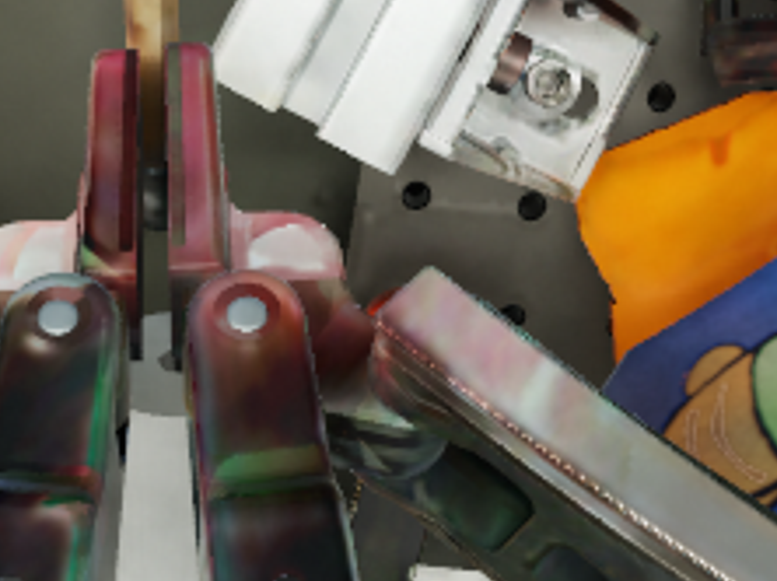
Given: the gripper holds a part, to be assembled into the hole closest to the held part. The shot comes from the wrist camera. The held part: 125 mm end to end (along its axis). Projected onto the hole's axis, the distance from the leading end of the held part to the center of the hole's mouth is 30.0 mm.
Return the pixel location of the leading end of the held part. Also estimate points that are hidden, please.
(159, 220)

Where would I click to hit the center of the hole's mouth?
(181, 360)

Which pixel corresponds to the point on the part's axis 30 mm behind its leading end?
(153, 58)

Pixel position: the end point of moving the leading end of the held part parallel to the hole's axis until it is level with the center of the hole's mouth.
(163, 373)

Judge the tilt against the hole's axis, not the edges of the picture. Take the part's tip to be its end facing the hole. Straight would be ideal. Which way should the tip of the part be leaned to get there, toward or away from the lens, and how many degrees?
Toward the lens, 14°

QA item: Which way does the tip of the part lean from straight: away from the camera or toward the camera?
The tip leans 14° away from the camera.

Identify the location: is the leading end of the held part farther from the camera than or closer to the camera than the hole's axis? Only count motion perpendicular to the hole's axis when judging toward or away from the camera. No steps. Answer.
Closer

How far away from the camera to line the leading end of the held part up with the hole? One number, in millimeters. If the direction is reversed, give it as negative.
4

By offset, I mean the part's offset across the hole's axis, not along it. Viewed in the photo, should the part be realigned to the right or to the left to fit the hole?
Right

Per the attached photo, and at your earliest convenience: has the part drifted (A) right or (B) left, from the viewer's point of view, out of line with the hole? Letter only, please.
B
